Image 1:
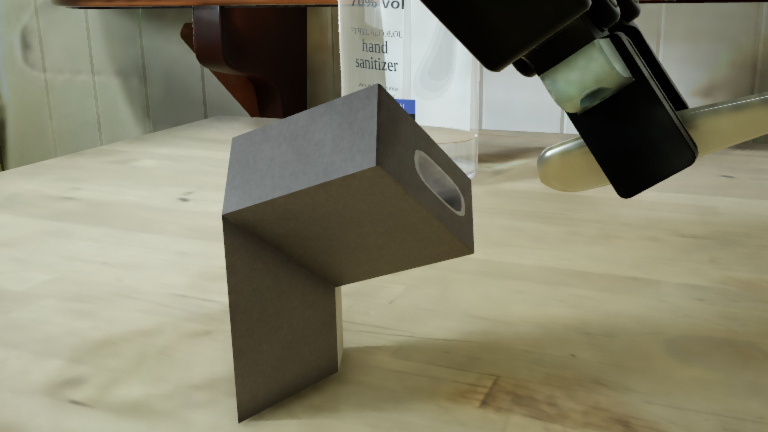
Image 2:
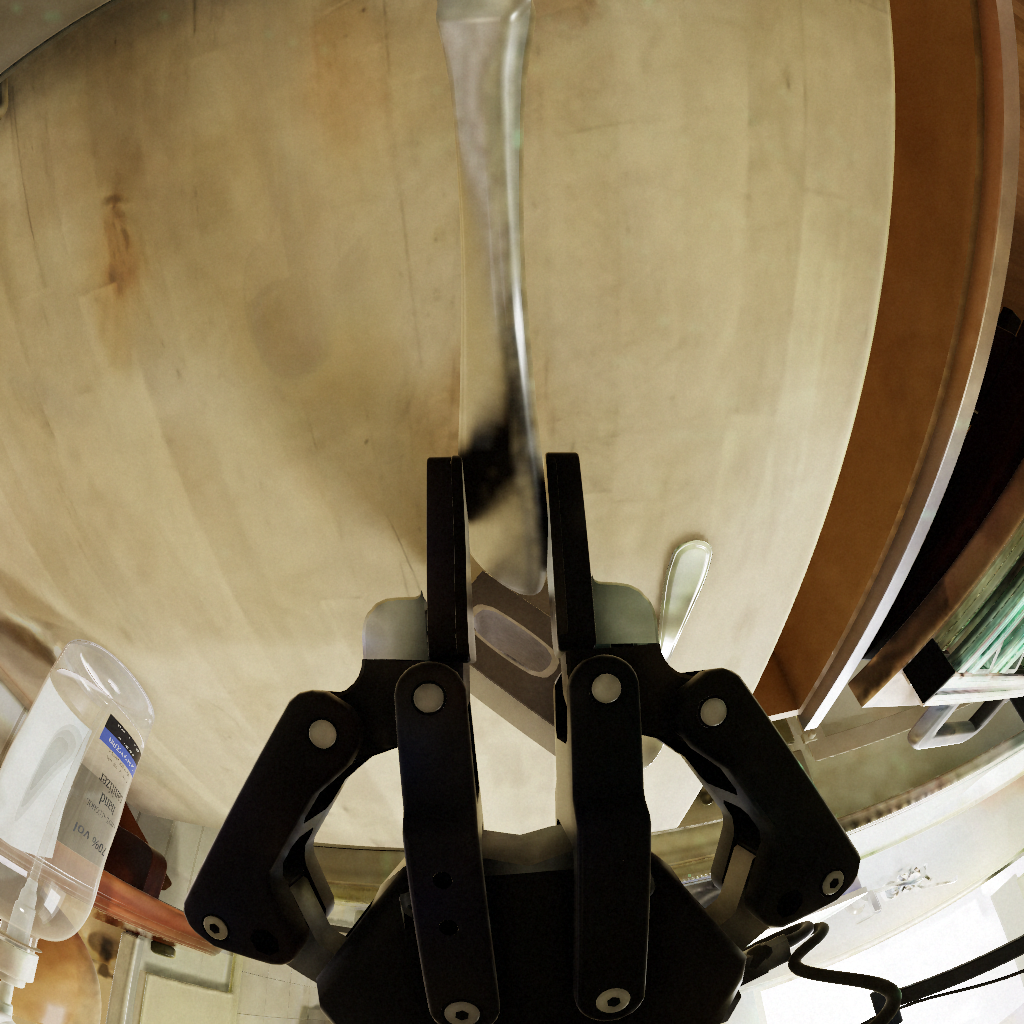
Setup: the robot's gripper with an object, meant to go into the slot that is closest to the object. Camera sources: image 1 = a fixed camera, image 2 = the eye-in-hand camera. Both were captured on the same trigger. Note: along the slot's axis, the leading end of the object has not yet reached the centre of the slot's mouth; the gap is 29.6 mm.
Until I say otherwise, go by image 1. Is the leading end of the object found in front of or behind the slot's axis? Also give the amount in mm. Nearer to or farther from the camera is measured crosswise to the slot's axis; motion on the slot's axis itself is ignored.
Behind, 0.8 mm
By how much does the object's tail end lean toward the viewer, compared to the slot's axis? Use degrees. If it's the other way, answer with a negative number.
1
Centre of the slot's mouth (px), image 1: [441, 184]
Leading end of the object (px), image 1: [540, 176]
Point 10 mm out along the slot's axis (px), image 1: [471, 175]
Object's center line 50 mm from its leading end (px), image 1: [727, 125]
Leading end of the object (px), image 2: [505, 578]
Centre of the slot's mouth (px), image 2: [511, 640]
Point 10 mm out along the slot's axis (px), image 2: [510, 627]
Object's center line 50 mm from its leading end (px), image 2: [497, 444]
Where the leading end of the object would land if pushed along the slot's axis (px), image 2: [510, 622]
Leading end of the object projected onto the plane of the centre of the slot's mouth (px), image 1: [447, 202]
